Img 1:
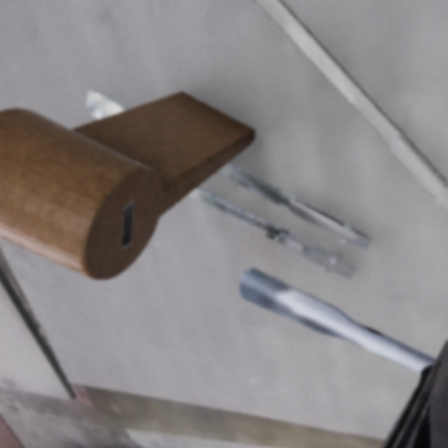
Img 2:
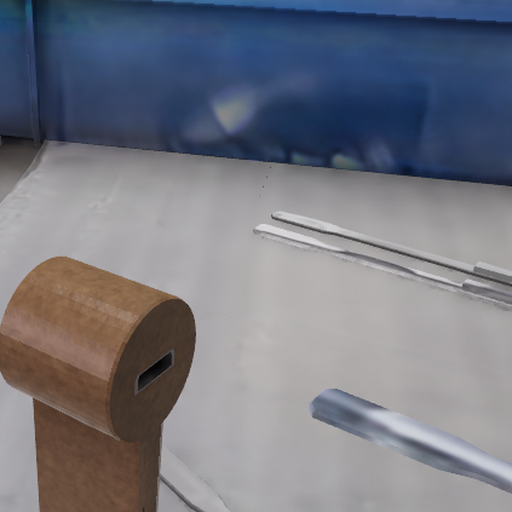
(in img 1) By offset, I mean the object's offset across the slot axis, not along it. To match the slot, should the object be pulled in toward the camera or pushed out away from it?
Pushed out

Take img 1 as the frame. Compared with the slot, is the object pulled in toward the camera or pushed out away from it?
Pulled in
